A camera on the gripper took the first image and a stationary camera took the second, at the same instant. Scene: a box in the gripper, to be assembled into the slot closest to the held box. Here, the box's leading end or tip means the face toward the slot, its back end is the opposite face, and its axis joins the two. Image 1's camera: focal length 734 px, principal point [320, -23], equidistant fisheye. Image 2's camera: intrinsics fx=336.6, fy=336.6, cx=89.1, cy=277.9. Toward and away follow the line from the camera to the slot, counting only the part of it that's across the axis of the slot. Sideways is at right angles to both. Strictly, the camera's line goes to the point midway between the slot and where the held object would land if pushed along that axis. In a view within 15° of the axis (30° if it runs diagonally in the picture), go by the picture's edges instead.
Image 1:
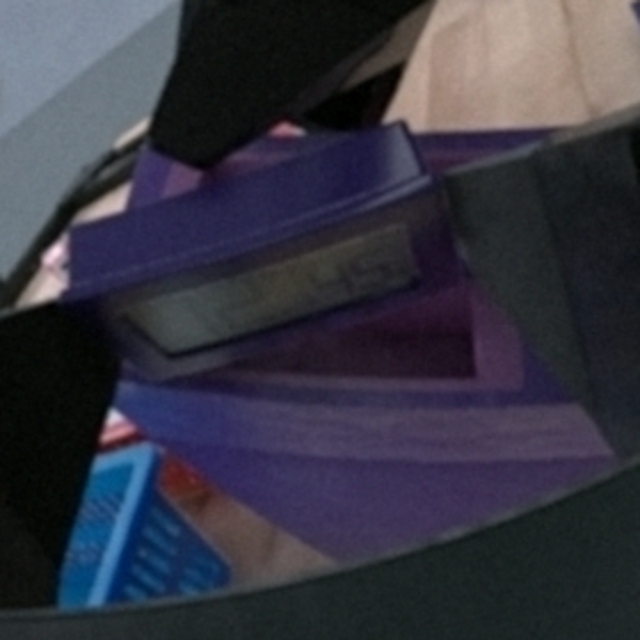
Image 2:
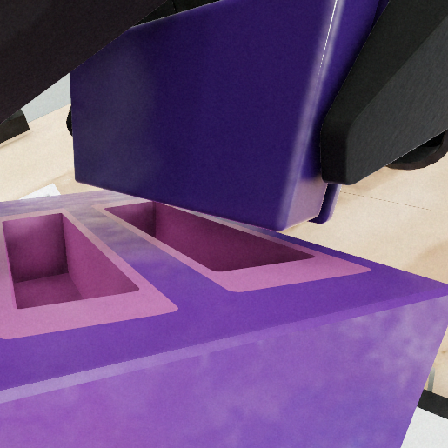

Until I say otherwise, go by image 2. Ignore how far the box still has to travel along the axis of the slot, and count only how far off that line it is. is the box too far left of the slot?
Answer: yes

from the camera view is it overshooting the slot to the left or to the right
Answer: to the left

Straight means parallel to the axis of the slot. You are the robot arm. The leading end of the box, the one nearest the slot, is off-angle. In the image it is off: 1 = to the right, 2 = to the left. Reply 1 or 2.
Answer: 2

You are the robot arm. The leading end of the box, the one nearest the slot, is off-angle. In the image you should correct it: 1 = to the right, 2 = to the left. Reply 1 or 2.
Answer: 1

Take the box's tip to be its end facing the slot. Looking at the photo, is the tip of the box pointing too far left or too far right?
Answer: It's pointing too far left.

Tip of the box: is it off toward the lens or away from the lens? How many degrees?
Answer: Away from the lens, 3.2°

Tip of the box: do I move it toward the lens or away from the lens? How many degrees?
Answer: Toward the lens, 3.2°

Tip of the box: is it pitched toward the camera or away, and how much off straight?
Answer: Away, 3.2°

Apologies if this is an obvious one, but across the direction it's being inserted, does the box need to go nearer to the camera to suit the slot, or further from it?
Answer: further

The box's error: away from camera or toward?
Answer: Toward the camera.

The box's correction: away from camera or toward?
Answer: Away from the camera.
